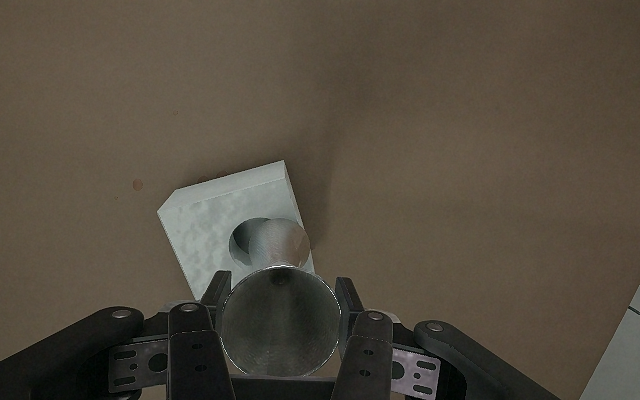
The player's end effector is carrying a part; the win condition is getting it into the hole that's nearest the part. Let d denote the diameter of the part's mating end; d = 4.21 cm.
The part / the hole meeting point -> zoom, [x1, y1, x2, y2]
[160, 140, 420, 400]
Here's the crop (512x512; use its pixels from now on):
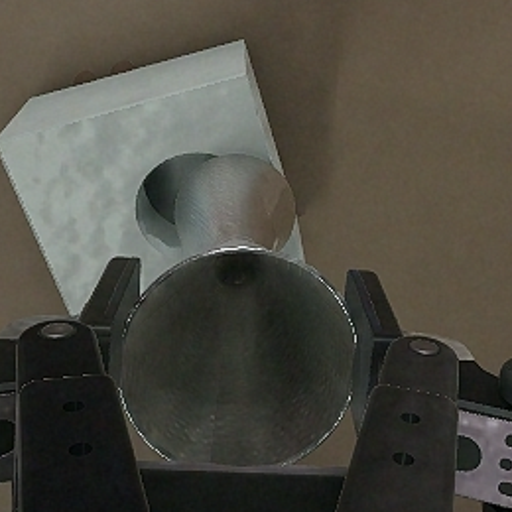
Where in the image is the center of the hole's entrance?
[197, 209]
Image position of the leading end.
[235, 212]
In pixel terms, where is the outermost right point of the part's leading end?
[295, 214]
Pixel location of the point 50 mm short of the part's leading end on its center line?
[236, 257]
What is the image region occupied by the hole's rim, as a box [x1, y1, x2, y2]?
[135, 152, 259, 263]
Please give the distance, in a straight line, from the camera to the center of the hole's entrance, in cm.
26.8 cm
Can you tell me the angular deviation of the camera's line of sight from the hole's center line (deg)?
26.1°
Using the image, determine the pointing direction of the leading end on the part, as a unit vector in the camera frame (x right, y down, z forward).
[-0.11, -0.13, 0.98]
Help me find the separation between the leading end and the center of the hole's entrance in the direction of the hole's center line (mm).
5 mm
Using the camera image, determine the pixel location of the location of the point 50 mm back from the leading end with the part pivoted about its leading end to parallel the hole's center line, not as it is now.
[236, 290]
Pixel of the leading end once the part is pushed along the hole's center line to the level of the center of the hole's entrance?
[235, 206]
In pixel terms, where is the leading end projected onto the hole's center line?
[197, 215]
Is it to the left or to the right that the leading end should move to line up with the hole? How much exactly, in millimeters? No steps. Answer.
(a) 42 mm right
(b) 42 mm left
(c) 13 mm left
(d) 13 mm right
c
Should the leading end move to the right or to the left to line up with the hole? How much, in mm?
left, 13 mm
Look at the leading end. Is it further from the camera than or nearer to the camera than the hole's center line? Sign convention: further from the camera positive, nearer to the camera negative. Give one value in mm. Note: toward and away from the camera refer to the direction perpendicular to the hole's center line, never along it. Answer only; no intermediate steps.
-1
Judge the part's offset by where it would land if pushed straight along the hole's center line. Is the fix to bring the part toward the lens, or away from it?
Away from the lens, 1 mm.
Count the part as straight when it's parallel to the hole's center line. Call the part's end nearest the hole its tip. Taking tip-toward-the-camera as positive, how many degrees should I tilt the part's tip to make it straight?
11.5 degrees
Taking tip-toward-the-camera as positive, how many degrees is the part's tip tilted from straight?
-11.5 degrees
